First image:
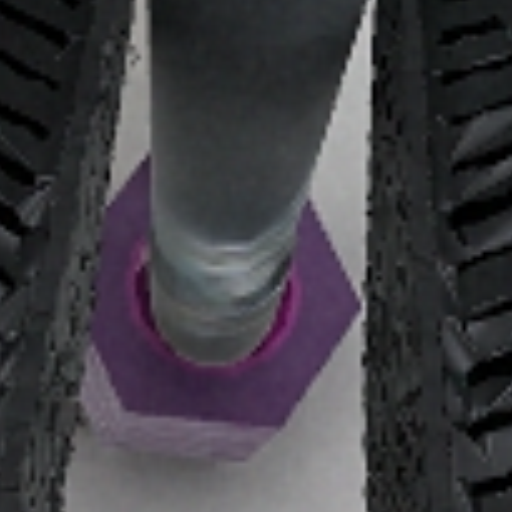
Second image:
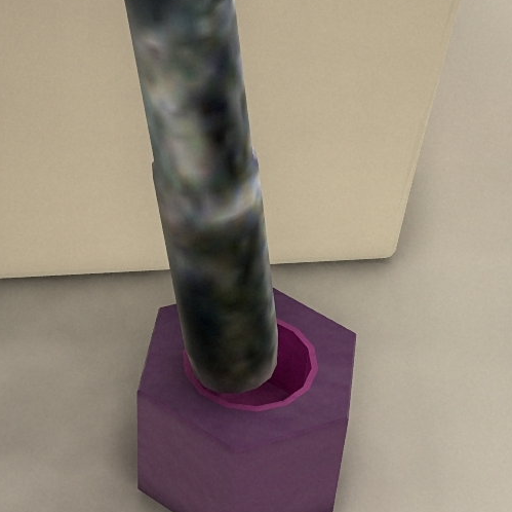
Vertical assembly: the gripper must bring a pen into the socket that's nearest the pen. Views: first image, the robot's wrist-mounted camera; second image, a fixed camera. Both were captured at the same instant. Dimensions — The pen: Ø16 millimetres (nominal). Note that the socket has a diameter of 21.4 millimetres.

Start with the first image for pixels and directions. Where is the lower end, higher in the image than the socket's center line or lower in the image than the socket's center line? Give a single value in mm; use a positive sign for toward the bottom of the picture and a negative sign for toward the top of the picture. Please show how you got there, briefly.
Lower end at [212, 315], socket at [214, 287]
Gap along the axis ≈ 1.2 mm
Pushed straight in, it lands at [210, 317]
Its miss has a component of 29.8 px toward the bottom of the picture
Scale that way ≈ 7.29 px/mm
Offset = 29.8 / 7.29 = 4.1 mm
Answer: +4.1

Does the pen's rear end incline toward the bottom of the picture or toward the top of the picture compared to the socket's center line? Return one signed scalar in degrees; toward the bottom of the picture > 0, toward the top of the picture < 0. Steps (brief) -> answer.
Lower end at [212, 315]
50 mm back along its center line: [225, 216]
If it were straight, that would be at [296, 192]
The difference has a component of 29.2 px toward the bottom of the picture
At about 9.25 px/mm, that's 29.2 / 9.25 = 3.2 mm
Its rear end leans asin(3.2 / 50) = 4° that way, so its lower end points toward the top of the picture
Answer: +4

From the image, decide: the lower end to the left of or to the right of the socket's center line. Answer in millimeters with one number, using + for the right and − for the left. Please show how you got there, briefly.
Lower end at [212, 315], socket at [214, 287]
Gap along the axis ≈ 1.2 mm
Pushed straight in, it lands at [210, 317]
Its miss has a component of 2.5 px to the left
Scale that way ≈ 7.46 px/mm
Offset = 2.5 / 7.46 = 0.3 mm
Answer: -0.3
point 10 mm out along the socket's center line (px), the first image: [227, 266]
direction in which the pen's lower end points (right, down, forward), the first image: [-0.14, 0.23, 0.96]
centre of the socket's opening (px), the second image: [250, 360]
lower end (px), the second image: [235, 368]
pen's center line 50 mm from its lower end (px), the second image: [198, 120]
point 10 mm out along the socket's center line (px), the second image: [253, 318]
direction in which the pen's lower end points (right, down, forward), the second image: [0.07, 0.72, 0.69]
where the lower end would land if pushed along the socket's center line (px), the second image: [235, 372]
